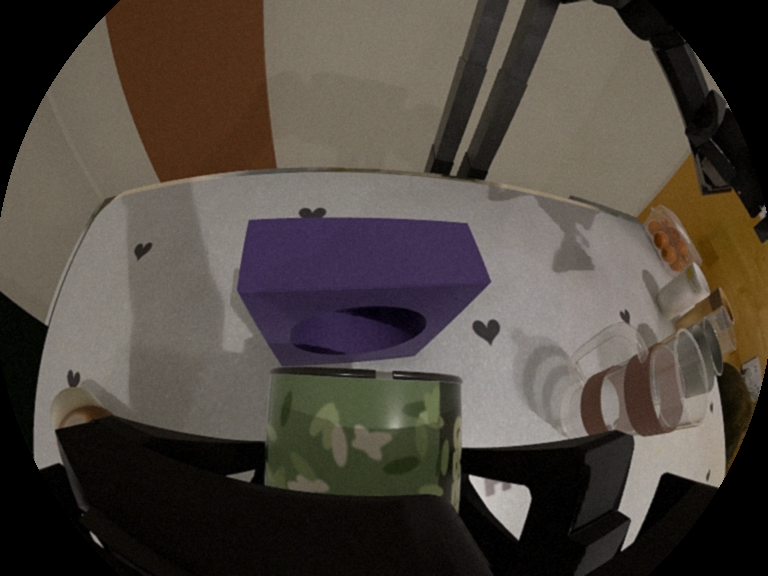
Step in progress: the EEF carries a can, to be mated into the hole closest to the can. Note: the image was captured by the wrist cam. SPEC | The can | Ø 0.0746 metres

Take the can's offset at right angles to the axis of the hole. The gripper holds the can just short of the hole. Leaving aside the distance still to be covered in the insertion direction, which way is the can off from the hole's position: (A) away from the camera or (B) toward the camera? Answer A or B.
B
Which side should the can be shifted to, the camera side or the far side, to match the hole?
The far side, 33 mm.
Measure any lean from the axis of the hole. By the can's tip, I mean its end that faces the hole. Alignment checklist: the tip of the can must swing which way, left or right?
left
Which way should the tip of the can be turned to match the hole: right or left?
Left
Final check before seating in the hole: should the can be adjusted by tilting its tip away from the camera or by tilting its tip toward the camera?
It should be adjusted by tilting its tip 5° away from the camera.
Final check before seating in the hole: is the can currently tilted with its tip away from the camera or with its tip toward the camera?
It is tilted with its tip 5° toward the camera.
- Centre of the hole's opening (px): [358, 335]
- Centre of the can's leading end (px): [365, 379]
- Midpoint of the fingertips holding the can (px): [362, 464]
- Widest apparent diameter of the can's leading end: 194 px
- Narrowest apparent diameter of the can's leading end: 16 px
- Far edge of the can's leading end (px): [367, 385]
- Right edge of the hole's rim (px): [425, 327]
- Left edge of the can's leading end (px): [274, 372]
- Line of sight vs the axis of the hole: 71 deg
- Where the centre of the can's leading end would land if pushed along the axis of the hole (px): [356, 310]
